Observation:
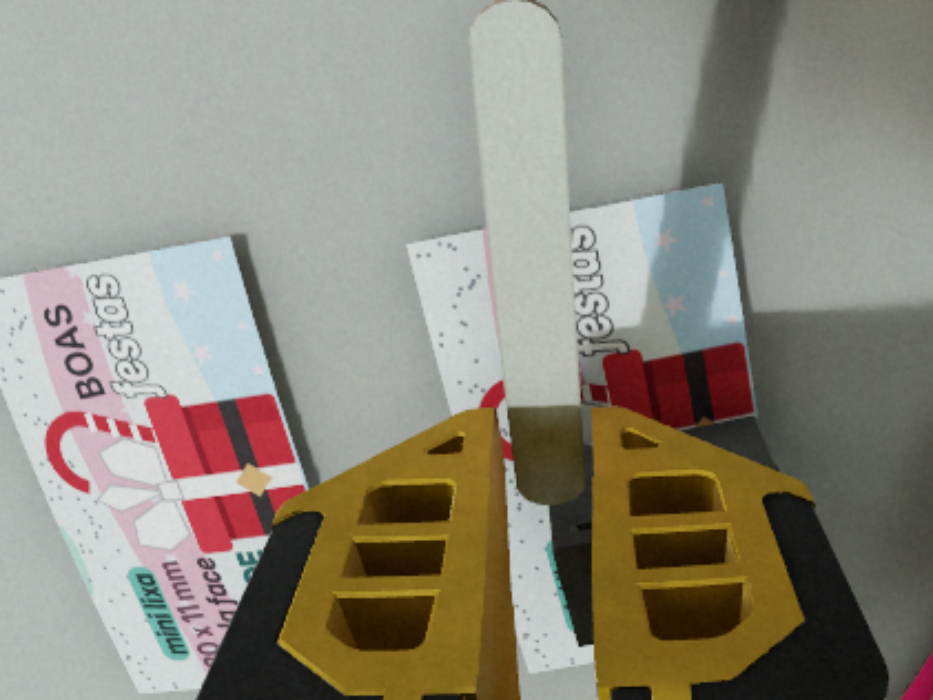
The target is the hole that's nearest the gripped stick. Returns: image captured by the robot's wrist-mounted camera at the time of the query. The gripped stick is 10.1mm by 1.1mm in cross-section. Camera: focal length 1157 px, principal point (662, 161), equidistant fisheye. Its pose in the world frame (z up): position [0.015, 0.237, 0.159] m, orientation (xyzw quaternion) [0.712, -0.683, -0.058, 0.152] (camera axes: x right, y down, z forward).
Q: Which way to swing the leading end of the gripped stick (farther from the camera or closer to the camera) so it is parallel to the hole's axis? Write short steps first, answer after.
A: If it were straight, the gripped stick would be seen about 56° from end-on
It's seen about 40° from end-on
Its tail end leans 56 - 40 = 16° closer to the camera, so its leading end points farther from the camera
Answer: Closer
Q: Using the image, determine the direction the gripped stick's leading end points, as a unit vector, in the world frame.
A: [-0.96, -0.09, -0.27]
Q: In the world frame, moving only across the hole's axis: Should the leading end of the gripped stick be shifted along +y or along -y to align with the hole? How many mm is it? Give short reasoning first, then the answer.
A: Move right ≈ 7.9 mm, along [0.22, -0.97, -0.07]
Move farther from the camera ≈ -0.4 mm, along [-0.02, 0.07, -1.00]
y: 7.9 × -0.97 + -0.4 × 0.07 = -7.7 mm
Answer: -y, 7.7 mm
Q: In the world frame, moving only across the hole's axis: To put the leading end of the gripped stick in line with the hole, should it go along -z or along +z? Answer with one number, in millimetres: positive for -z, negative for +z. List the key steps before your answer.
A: Move right ≈ 7.9 mm, along [0.22, -0.97, -0.07]
Move farther from the camera ≈ -0.4 mm, along [-0.02, 0.07, -1.00]
z: 7.9 × -0.07 + -0.4 × -1.0 = -0.2 mm
Answer: +0.2
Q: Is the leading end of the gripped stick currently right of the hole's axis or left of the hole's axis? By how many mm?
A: Left, 7.9 mm
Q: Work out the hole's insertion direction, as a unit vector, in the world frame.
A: [-0.98, -0.22, 0.00]
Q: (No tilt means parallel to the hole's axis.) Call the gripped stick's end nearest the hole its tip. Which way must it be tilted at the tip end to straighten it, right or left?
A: right
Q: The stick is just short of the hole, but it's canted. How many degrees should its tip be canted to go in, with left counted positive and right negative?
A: -6°
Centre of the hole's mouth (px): (611, 521)
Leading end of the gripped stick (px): (552, 502)
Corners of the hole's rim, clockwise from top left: (576, 524), (646, 510), (647, 517), (576, 531)
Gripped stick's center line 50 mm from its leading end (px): (529, 234)
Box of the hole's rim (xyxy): [576, 510, 647, 531]
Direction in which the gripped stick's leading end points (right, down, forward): [0.00, 0.84, 0.55]
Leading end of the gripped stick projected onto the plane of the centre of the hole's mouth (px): (560, 531)
